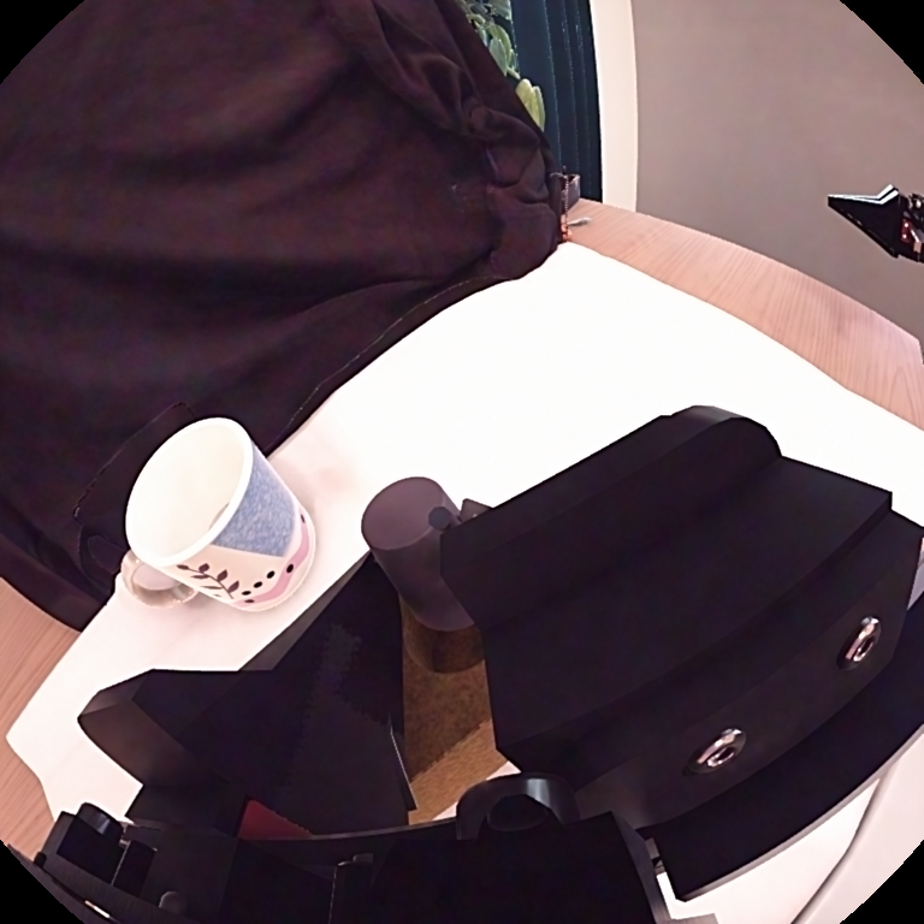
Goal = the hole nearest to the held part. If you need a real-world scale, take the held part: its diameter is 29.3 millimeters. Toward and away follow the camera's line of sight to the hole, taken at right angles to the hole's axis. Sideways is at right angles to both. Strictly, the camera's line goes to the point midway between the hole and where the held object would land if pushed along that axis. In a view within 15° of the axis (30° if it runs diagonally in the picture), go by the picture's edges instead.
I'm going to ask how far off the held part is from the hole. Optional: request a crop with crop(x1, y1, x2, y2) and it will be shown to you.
crop(360, 410, 670, 720)
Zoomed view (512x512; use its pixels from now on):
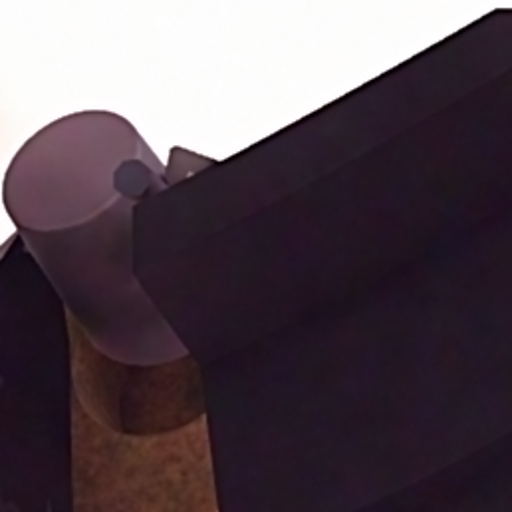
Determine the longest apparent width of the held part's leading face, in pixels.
168 px
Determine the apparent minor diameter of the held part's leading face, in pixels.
136 px
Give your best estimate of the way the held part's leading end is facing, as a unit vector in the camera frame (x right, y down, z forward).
[0.34, 0.69, 0.64]
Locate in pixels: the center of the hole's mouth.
(155, 348)
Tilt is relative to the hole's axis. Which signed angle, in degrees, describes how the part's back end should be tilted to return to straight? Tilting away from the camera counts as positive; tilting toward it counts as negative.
+4°
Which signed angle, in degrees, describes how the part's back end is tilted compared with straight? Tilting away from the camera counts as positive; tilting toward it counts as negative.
-4°
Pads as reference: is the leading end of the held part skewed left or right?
Left
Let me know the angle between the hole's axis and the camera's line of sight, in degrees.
36°
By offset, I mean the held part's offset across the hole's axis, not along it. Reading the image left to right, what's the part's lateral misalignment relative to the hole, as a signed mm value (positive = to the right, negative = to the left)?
+6.8 mm
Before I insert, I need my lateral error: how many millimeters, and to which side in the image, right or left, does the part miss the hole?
6.8 mm, right
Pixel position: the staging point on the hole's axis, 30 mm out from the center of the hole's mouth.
(75, 254)
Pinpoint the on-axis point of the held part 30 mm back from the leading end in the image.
(81, 186)
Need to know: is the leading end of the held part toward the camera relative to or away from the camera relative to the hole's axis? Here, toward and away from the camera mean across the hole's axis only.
Away
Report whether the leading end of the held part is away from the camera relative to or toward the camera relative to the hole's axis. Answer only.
Away
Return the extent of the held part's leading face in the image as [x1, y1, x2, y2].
[79, 218, 237, 365]
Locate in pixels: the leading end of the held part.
(155, 287)
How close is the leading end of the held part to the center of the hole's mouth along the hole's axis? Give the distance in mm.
7.7 mm
